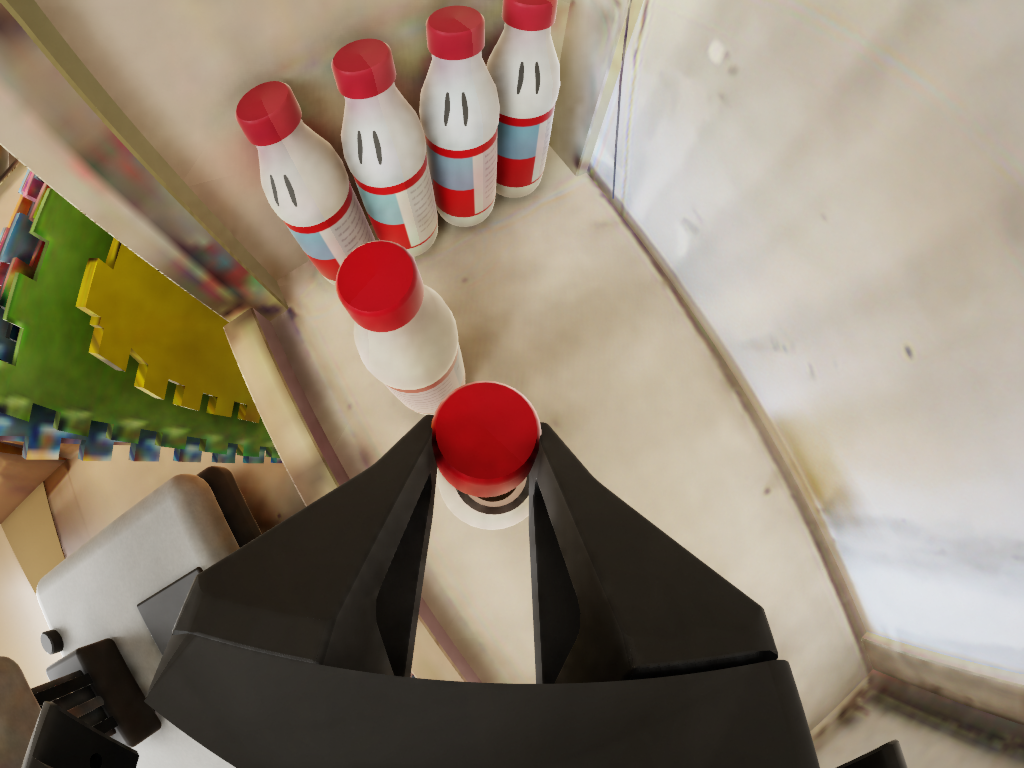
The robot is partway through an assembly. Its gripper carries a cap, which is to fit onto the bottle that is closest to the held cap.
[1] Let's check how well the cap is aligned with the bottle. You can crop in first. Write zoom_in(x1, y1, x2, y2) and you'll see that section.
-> zoom_in(350, 320, 600, 570)
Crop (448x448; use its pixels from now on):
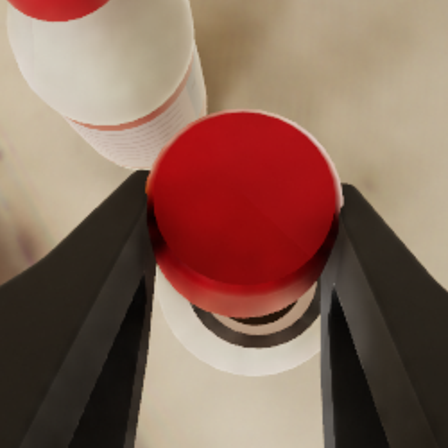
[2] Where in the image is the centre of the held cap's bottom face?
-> (241, 228)
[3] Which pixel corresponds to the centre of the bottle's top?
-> (257, 275)
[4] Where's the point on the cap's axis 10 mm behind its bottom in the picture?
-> (243, 206)
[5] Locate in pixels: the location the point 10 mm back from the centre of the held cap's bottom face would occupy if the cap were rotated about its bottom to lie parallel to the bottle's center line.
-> (241, 222)
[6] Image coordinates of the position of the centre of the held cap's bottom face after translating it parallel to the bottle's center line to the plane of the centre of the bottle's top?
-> (241, 231)
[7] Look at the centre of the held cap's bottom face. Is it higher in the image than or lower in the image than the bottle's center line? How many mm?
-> higher, 6.4 mm
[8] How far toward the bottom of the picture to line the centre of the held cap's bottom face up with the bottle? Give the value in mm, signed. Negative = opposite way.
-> 6.4
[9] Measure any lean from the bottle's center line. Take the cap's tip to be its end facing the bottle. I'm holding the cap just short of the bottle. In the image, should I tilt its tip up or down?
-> Up
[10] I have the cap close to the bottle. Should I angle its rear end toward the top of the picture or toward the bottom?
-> Bottom
